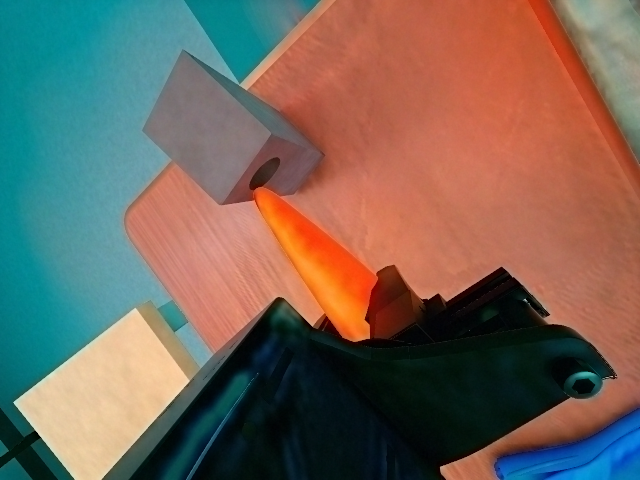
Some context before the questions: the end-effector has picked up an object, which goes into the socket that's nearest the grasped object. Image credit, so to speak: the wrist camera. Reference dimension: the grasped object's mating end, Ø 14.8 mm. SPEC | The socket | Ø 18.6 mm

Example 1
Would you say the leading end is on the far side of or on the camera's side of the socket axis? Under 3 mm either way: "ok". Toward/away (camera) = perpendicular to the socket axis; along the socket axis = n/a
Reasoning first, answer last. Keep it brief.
Leading end at (256, 189), socket at (265, 174)
Gap along the axis ≈ 2.1 mm
Pushed straight in, it lands at (252, 186)
Its miss has a component of 0.9 px towards the camera
Scale that way ≈ 0.83 px/mm
Offset = 0.9 / 0.83 = 1.1 mm
So: ok

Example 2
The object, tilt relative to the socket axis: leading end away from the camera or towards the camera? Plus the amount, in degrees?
0 degrees

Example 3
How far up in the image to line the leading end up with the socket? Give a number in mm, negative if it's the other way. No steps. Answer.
7.5

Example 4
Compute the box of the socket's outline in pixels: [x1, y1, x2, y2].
[249, 157, 280, 190]

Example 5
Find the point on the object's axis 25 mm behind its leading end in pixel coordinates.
(294, 232)

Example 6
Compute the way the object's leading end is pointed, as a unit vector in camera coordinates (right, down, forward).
[-0.67, -0.74, 0.04]

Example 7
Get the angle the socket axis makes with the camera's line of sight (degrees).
70

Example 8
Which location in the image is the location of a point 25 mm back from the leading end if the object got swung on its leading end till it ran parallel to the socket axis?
(297, 228)

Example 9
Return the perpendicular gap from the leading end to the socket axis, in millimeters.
7.5
